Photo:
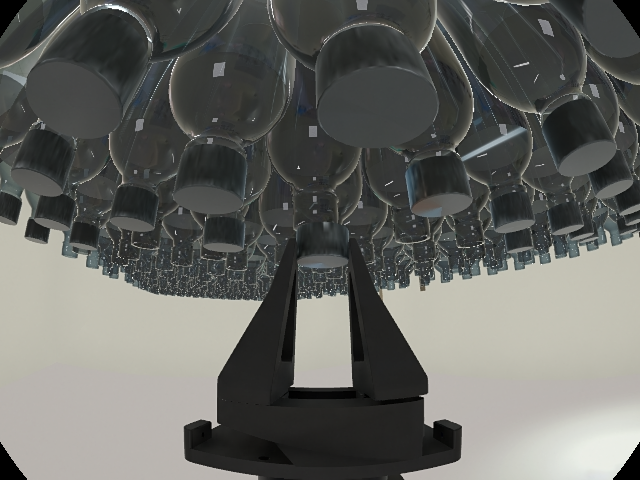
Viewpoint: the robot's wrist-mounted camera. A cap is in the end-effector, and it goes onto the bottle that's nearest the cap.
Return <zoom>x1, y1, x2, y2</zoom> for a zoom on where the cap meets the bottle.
<zoom>260, 180, 380, 300</zoom>
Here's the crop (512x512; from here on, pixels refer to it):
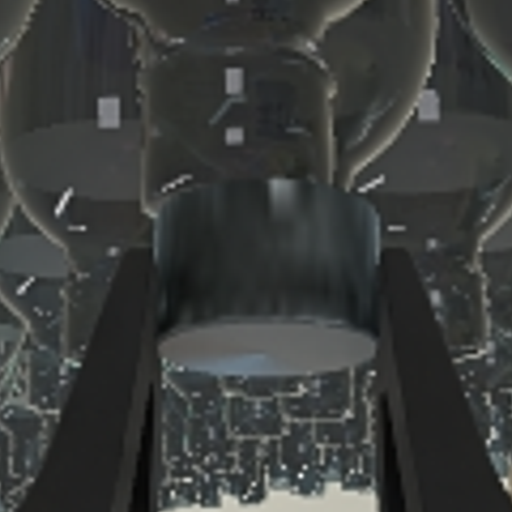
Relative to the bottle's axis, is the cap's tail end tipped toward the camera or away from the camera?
Toward
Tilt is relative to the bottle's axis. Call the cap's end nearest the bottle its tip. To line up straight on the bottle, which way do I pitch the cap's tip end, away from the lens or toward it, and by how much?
Toward the lens, 4°
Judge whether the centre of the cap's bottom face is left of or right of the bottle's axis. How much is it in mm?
Right, 3.7 mm
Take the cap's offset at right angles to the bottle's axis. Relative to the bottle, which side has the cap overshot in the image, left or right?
Right
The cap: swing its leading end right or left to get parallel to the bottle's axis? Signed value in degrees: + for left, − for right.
1
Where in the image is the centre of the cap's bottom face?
(266, 221)
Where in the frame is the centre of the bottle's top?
(237, 208)
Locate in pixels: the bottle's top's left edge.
(141, 210)
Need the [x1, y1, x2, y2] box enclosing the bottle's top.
[142, 177, 333, 234]
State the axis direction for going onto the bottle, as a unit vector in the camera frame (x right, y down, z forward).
[-0.02, -0.97, 0.25]
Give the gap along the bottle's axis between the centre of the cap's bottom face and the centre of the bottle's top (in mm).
2.4 mm
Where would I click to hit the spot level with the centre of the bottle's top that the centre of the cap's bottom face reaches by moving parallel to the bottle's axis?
(266, 203)
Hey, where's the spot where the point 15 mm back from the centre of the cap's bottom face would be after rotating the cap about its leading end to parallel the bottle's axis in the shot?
(269, 338)
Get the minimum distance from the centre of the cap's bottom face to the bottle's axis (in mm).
4.0 mm
